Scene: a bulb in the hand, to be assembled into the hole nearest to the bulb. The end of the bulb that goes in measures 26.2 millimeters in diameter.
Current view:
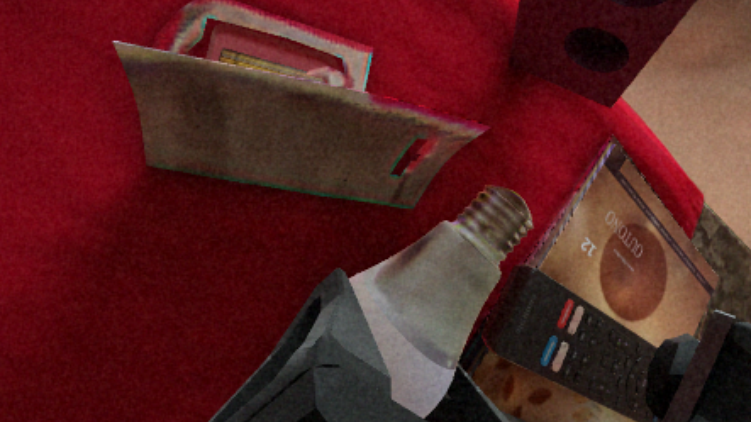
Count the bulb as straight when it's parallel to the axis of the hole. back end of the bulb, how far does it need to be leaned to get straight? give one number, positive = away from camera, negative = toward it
-5°
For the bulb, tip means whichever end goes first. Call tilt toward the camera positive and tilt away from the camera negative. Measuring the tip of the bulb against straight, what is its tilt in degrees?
+5°
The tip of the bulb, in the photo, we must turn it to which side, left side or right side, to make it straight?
left
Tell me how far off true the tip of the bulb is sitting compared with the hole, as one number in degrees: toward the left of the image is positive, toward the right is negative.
-14°
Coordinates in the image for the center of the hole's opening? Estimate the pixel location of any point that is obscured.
[595, 51]
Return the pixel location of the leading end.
[517, 196]
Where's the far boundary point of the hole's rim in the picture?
[585, 68]
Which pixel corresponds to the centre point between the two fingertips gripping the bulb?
[381, 316]
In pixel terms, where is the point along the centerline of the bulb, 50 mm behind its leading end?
[436, 285]
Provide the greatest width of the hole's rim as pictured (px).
67 px
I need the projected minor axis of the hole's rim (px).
42 px
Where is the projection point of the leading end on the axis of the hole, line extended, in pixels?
[518, 196]
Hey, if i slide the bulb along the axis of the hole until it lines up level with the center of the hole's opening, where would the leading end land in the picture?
[594, 51]
